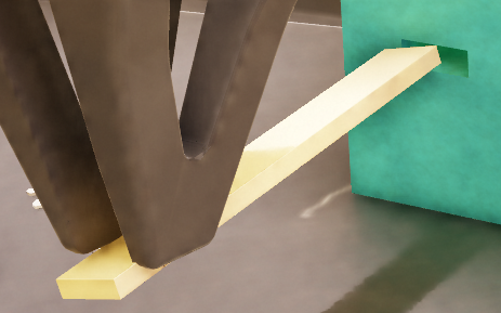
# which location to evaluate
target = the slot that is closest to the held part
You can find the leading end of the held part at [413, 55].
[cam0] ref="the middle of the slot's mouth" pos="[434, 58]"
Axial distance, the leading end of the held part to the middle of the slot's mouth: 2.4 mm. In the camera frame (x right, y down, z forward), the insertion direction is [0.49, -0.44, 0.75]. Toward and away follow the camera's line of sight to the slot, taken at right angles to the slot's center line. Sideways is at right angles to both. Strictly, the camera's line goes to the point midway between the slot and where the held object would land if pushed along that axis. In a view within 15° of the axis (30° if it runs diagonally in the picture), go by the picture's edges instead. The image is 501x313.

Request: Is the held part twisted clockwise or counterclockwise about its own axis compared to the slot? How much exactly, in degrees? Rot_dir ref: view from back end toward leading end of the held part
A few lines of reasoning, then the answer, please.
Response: Across its leading end, its midline runs from [411, 46] to [416, 63]
Matched to the slot, that would run from [413, 46] to [414, 63]
So it's rolled about 14° counterclockwise
So: 14° counterclockwise
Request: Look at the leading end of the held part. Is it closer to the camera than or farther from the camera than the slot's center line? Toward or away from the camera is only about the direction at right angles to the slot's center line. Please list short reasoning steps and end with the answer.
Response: Leading end at [413, 55], slot at [434, 58]
Gap along the axis ≈ 2.4 mm
Pushed straight in, it lands at [421, 50]
Its miss has a component of 6.8 px farther from the camera
Scale that way ≈ 4.94 px/mm
Offset = 6.8 / 4.94 = 1.4 mm
So: Farther
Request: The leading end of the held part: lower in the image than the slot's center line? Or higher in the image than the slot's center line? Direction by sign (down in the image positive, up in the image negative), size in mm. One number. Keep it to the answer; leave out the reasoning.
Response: -2.4
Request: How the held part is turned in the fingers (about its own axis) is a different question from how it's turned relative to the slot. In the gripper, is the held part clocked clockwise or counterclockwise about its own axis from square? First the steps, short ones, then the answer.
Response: Across its leading end, its midline runs from [411, 46] to [416, 63]
Square in the fingers, that would run from [413, 46] to [414, 63]
So it's rolled about 13° counterclockwise
So: Counterclockwise
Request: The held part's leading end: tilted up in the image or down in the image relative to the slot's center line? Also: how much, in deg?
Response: 0°
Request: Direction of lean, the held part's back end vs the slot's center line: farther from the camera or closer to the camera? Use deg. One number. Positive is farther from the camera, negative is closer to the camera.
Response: 1
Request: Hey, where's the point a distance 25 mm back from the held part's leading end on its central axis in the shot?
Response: [331, 113]
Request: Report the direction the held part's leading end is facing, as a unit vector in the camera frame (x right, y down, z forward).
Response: [0.50, -0.45, 0.74]
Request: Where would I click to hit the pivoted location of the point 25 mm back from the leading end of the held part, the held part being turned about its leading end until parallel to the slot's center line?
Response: [333, 110]
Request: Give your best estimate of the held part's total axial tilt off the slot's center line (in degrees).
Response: 1
